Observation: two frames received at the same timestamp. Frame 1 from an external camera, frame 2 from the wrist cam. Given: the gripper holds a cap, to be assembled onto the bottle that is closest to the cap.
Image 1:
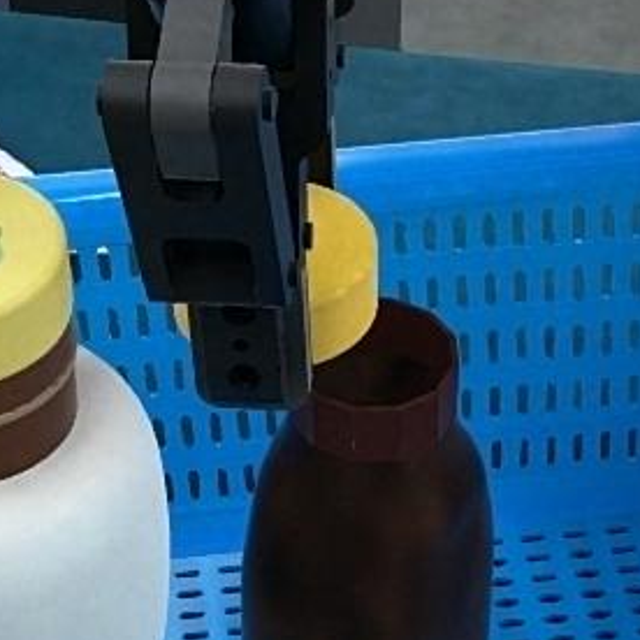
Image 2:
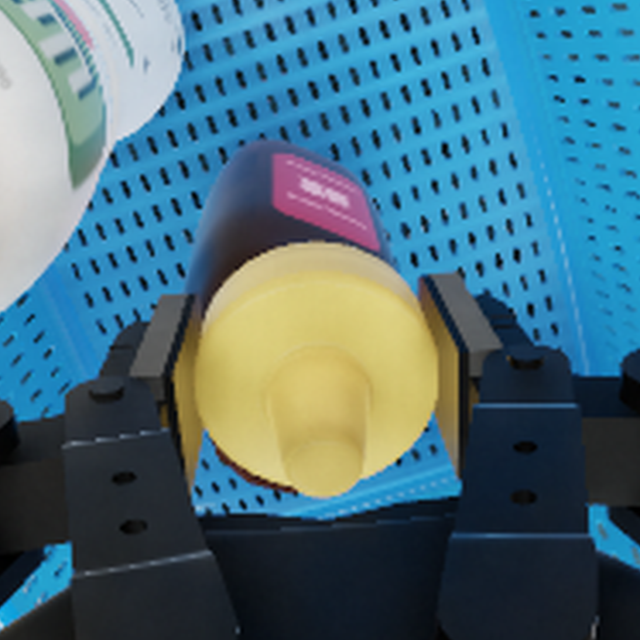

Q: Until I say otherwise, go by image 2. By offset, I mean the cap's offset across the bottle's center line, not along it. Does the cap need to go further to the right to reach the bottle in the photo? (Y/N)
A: N
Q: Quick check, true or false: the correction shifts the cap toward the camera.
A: False
